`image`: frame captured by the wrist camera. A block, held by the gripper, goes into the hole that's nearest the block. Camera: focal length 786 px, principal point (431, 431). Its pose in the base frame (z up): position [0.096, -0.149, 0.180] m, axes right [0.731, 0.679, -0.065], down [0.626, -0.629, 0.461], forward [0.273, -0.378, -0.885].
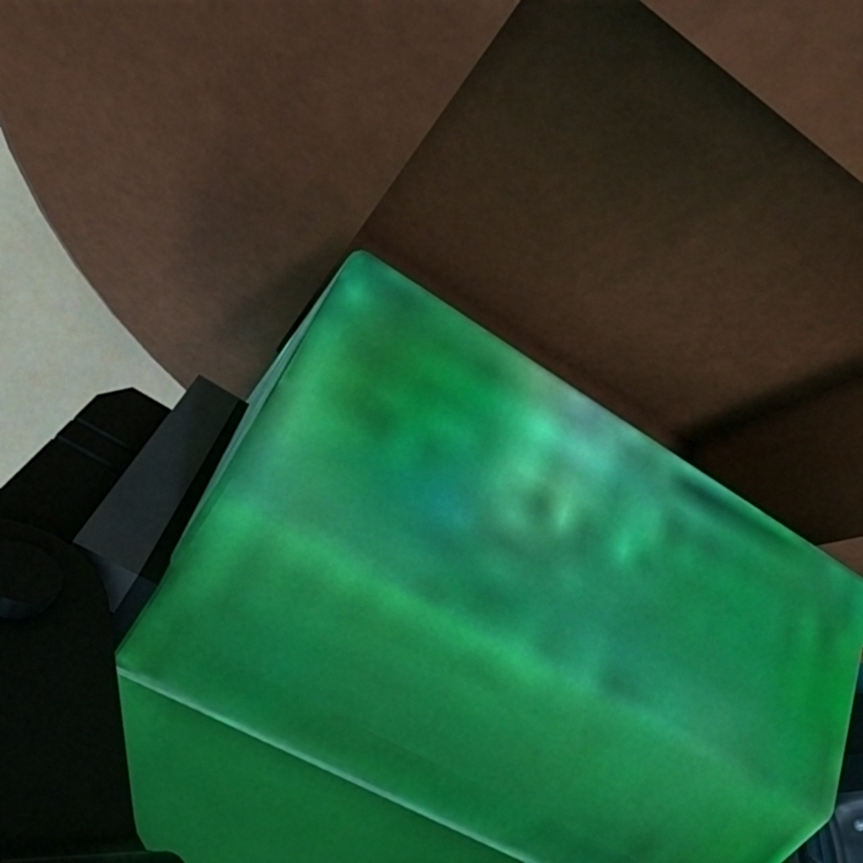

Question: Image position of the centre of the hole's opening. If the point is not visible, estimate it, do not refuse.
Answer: (636, 396)
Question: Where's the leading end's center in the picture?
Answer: (492, 487)
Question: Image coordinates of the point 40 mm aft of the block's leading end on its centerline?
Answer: (358, 810)
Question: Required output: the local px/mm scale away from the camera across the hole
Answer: 5.6
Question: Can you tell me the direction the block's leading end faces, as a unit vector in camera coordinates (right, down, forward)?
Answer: [0.39, -0.83, 0.40]
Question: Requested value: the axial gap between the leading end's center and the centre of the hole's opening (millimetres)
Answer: 4.2 mm
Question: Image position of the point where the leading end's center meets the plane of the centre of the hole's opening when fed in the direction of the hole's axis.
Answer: (502, 459)
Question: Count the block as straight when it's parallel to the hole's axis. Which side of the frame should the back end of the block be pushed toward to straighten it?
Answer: Right
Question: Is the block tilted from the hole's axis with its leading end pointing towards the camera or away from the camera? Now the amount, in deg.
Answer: Towards, 3°
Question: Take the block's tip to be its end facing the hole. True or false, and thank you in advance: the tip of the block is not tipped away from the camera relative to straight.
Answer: True
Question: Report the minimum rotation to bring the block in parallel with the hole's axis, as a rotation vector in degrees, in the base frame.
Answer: [-4, 1, 1]
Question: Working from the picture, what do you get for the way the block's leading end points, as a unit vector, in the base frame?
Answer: [-0.13, 0.63, -0.76]
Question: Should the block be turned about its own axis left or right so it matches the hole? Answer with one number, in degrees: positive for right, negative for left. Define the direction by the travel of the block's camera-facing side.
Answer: 1
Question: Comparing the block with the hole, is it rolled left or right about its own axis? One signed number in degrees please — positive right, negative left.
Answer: -1
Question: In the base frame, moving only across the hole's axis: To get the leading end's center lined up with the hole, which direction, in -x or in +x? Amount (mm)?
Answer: -x, 1.9 mm
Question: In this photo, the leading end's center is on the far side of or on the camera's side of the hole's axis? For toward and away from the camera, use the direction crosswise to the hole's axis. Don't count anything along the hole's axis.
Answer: Far side
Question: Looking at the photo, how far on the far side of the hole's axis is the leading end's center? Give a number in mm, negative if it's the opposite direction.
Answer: 22.4
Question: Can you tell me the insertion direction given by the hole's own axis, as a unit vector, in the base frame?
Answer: [-0.15, 0.57, -0.81]
